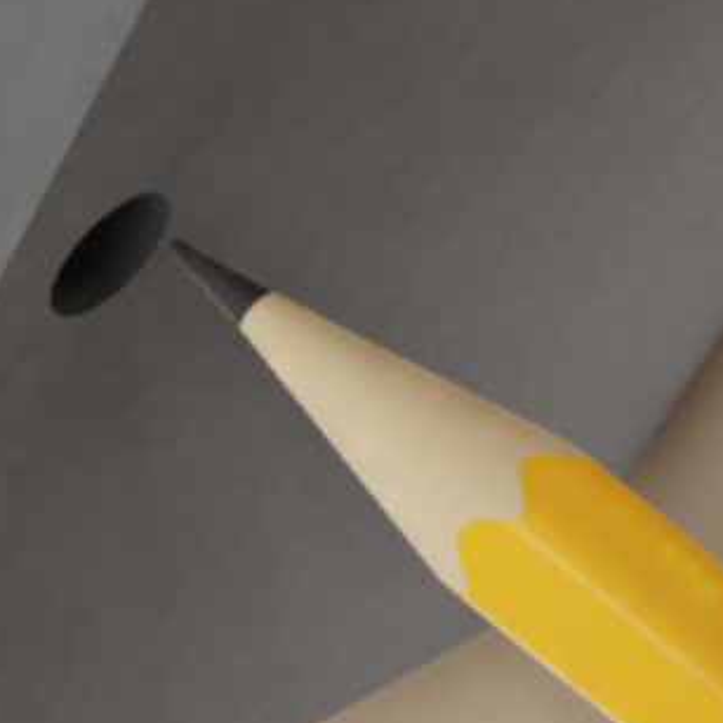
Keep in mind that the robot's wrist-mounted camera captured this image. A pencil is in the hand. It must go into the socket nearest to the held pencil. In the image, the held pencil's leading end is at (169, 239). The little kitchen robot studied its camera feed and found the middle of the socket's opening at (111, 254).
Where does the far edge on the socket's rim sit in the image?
(135, 274)

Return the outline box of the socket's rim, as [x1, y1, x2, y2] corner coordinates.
[50, 192, 170, 316]

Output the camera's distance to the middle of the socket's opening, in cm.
12.8 cm

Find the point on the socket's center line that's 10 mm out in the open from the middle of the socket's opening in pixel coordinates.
(323, 430)

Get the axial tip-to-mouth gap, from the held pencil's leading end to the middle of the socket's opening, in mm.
2.6 mm

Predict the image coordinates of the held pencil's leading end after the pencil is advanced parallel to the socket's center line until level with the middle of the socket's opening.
(111, 191)

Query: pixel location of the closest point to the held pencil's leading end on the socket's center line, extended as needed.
(167, 301)

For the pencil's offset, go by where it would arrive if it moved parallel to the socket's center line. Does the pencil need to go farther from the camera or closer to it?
Farther from the camera, by 3.9 mm.

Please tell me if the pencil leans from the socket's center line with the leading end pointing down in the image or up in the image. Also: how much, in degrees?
Down, 0.6°

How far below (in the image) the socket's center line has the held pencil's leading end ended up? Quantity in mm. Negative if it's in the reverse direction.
-1.8

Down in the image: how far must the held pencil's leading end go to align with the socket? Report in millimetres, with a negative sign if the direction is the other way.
+1.8

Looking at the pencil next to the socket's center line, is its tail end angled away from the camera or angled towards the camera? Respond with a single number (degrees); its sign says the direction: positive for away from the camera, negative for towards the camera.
+1.3

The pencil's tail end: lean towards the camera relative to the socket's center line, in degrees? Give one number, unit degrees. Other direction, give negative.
-1.3

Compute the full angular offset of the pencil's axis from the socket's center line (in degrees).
1.5°
